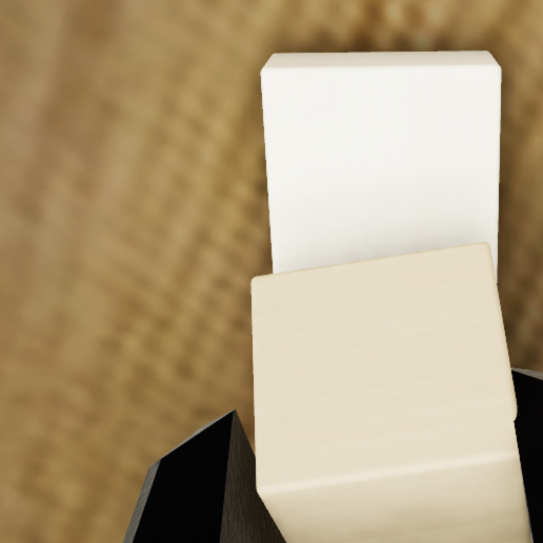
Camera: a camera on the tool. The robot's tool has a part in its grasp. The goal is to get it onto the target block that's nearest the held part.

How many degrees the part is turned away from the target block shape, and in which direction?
9° counterclockwise
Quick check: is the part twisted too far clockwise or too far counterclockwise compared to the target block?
counterclockwise
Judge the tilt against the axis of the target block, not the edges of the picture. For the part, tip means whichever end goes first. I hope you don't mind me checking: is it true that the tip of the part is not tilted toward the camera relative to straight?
No
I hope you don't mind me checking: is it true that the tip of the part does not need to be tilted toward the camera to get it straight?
Yes
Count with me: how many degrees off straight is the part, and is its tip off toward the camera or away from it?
35 degrees, toward the camera.
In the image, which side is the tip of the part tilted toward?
Left
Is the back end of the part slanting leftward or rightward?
It slants rightward.
